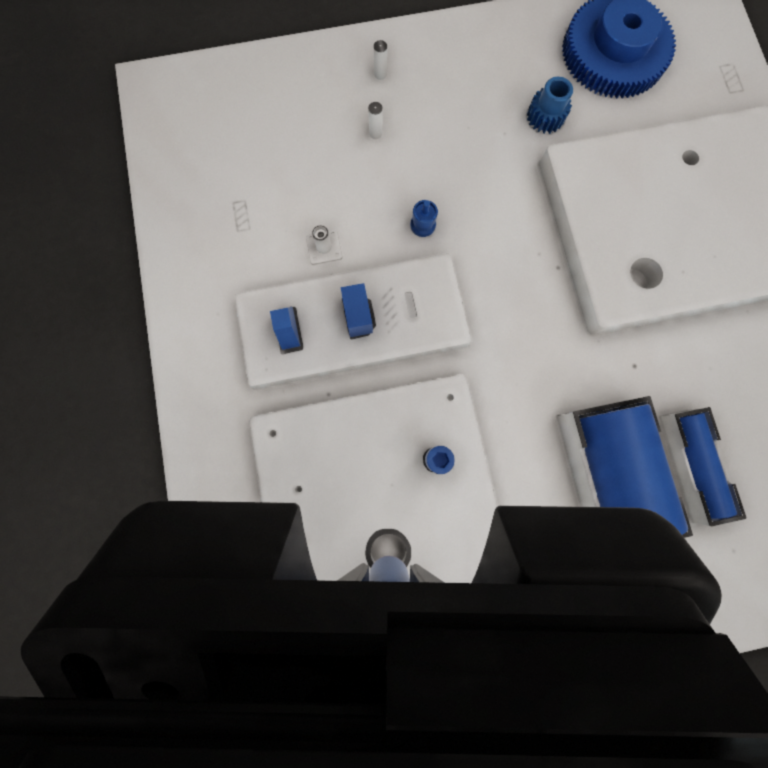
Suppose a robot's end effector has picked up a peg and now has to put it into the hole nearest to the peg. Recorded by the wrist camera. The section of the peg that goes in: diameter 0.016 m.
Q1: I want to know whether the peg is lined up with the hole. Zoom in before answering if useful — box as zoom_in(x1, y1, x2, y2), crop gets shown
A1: zoom_in(340, 520, 440, 620)
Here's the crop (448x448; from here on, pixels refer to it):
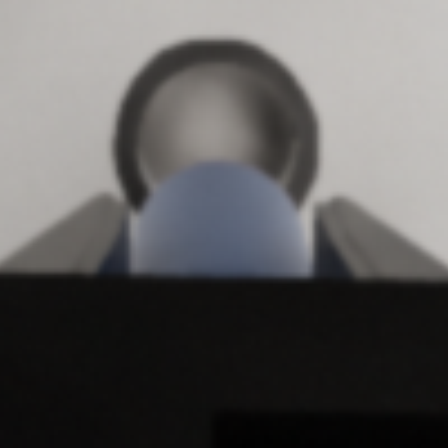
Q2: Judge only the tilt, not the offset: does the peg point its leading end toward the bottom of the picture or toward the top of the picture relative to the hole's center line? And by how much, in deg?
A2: down, 1.1°
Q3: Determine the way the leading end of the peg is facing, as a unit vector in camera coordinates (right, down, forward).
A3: [0.00, 0.19, 0.98]
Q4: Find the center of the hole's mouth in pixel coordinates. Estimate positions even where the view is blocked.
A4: (217, 146)
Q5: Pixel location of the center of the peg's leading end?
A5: (219, 251)
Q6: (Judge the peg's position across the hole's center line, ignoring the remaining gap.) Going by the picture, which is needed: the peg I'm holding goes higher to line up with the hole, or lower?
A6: higher
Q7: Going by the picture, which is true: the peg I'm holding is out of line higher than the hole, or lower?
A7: lower
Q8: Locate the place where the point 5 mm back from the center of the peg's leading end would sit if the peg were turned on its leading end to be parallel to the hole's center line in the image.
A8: (220, 266)
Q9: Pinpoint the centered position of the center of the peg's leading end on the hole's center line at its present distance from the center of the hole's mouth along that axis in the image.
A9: (223, 216)
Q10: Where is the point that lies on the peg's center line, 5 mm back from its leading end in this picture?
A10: (219, 265)
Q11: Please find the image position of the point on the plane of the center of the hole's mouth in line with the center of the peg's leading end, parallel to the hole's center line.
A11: (213, 176)
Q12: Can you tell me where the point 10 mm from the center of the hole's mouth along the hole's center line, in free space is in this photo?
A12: (219, 166)
